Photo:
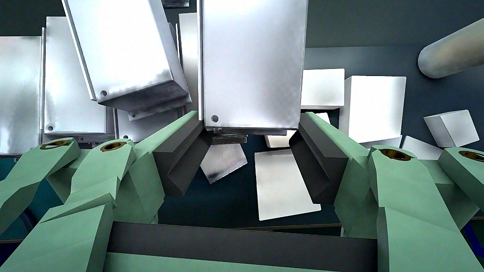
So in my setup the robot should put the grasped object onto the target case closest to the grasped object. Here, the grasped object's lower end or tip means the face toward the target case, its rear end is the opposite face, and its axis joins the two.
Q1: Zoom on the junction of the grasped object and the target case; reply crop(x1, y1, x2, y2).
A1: crop(120, 0, 340, 220)
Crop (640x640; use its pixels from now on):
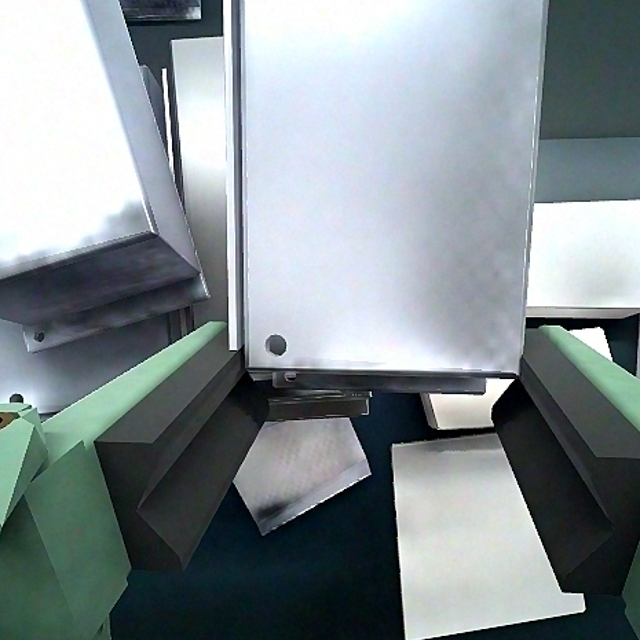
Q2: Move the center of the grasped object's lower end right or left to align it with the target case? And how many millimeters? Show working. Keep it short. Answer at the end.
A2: Lower end at [383, 160], target case at [268, 199]
Gap along the axis ≈ 25.1 mm
Pushed straight on, it lands at [377, 206]
Its miss has a component of 106.5 px right
Scale that way ≈ 3.44 px/mm
Offset = 106.5 / 3.44 = 31.0 mm
So: Left, 31.0 mm
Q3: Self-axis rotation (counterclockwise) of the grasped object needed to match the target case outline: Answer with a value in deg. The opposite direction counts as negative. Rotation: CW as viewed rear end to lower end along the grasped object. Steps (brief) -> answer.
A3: Across its lower end, its midline runs from [272, 161] to [500, 159]
Matched to the target case, that would run from [272, 174] to [500, 145]
So it's rolled about 6° clockwise
So: +6
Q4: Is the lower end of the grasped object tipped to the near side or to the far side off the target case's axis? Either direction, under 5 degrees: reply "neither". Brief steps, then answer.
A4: If it were straight, the grasped object would be seen about 29° from end-on
It's seen about 20° from end-on
Its rear end leans 29 - 20 = 9° to the near side, so its lower end points to the far side
So: Far side
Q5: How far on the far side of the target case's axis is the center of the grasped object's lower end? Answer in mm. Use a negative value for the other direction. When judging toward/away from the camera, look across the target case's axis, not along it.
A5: -5.8
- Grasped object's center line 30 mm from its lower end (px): [379, 93]
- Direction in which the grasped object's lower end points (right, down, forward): [0.08, -0.14, 0.99]
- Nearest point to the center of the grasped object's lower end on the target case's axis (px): [250, 150]
